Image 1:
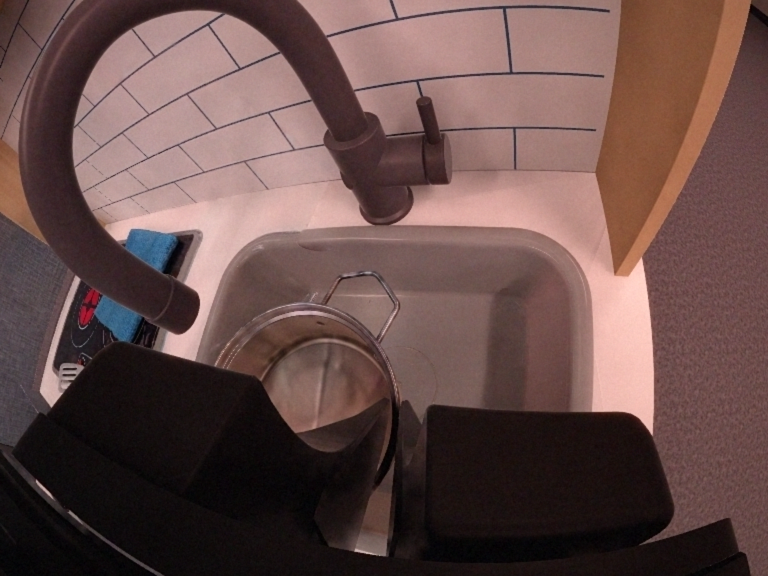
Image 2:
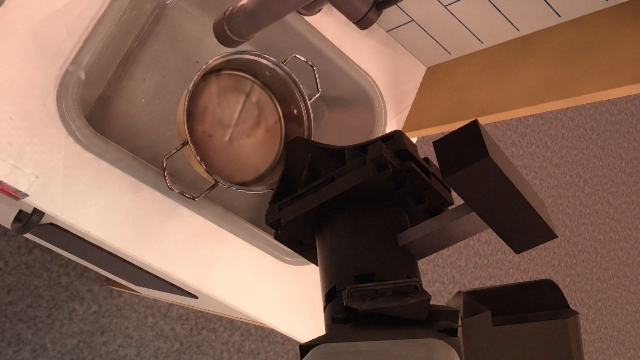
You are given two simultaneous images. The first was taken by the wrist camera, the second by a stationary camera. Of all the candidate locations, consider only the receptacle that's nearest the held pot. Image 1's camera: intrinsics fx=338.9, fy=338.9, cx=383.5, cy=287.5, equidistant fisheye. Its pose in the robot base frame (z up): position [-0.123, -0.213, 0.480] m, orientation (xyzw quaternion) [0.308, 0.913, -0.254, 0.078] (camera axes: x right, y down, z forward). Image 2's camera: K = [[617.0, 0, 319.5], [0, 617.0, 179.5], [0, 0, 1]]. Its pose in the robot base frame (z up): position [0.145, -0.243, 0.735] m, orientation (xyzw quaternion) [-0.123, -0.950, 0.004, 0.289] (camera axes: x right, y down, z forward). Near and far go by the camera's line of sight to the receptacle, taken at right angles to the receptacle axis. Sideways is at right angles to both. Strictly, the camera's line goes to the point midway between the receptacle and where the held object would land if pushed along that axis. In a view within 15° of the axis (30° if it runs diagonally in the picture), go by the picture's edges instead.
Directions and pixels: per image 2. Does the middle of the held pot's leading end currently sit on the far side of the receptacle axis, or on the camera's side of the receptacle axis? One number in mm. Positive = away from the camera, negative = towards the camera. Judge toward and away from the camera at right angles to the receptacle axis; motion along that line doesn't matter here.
-26
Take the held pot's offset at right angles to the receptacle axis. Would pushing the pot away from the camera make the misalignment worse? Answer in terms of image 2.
No
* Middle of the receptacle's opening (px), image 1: [349, 371]
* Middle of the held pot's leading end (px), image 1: [319, 419]
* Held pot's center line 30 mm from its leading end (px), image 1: [286, 412]
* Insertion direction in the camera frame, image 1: [0.30, 0.42, 0.86]
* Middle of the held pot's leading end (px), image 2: [233, 128]
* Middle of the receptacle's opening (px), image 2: [251, 104]
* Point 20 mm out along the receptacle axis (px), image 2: [263, 99]
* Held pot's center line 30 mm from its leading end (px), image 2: [251, 121]
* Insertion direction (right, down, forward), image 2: [-0.55, 0.08, 0.83]
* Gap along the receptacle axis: 8 mm
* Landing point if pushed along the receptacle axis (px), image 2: [228, 130]
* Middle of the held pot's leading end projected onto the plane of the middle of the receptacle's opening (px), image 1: [327, 420]
